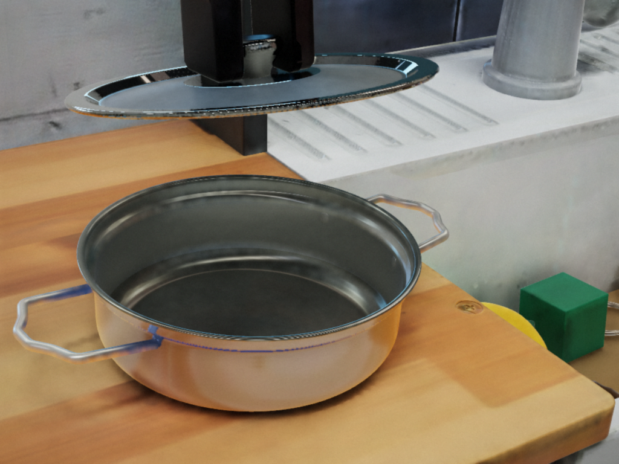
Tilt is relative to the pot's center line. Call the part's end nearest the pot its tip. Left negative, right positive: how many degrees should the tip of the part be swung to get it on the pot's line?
-7°

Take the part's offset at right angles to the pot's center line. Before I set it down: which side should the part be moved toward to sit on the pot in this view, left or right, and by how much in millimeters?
Right, 0.8 millimeters

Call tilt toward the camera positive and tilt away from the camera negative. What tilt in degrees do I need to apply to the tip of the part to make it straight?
-12°

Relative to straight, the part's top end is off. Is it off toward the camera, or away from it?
away

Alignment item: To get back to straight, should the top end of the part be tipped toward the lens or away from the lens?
The top end should be tipped 12° toward the lens.

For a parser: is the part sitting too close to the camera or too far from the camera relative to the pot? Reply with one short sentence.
It is too close to the camera.

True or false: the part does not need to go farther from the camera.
False
